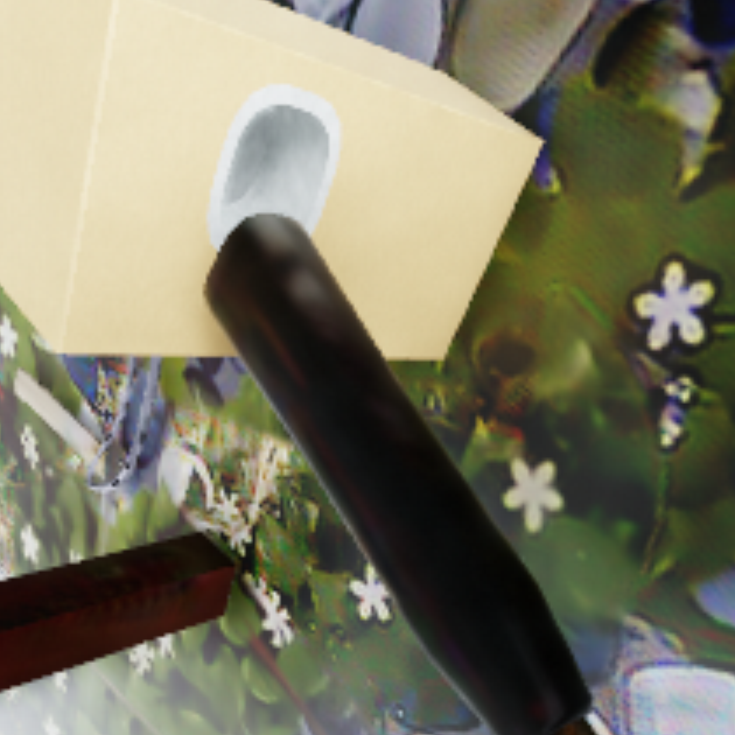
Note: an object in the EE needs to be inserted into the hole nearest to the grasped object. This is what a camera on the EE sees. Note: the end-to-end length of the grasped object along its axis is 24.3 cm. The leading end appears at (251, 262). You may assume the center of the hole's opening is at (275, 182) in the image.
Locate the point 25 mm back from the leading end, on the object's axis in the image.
(301, 340)
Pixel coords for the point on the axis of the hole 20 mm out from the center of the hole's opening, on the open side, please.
(328, 228)
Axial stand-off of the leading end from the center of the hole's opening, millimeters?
3.3 mm
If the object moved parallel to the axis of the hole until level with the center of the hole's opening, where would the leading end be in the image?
(243, 254)
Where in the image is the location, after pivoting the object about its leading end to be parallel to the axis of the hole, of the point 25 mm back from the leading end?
(313, 321)
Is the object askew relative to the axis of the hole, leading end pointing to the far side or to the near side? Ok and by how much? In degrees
3° to the near side
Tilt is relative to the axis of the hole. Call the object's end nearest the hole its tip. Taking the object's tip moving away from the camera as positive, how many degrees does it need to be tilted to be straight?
3°
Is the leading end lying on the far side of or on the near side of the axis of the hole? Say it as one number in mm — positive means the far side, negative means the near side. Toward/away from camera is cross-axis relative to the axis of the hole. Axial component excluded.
5.0
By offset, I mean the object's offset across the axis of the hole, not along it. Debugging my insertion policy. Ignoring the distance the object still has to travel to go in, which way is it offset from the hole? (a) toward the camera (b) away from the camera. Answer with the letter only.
b
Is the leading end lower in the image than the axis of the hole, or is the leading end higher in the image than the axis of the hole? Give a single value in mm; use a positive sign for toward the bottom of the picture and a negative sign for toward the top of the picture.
16.8
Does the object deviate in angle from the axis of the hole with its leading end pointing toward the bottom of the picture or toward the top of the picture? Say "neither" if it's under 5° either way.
Up
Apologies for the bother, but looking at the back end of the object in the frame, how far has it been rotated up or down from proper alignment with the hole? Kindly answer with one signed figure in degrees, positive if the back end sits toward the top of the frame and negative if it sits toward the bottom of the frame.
-12°
